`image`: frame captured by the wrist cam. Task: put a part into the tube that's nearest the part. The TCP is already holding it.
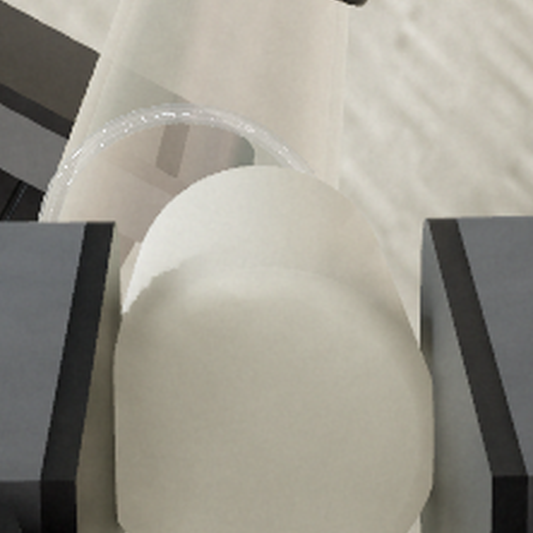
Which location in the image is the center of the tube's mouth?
(186, 251)
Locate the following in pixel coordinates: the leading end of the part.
(260, 282)
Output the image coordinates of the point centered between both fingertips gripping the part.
(275, 430)
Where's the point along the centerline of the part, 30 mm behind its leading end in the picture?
(266, 443)
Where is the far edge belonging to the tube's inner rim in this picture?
(164, 372)
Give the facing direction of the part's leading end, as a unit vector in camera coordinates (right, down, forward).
[0.01, -0.22, 0.98]
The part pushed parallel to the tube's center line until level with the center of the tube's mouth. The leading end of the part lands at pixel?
(265, 247)
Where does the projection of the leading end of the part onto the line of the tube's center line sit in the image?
(178, 286)
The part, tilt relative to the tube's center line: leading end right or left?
Left
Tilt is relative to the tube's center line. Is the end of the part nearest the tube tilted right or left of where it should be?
left
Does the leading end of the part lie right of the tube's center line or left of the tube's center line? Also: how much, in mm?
Right, 5.2 mm
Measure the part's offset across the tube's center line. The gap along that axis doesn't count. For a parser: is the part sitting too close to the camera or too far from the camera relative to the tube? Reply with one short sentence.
It is too close to the camera.
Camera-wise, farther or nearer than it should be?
Nearer
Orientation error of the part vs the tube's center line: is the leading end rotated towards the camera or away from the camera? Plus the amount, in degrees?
Away, 3°
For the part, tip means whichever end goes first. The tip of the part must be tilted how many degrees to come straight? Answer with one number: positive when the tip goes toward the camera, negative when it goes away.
+3°
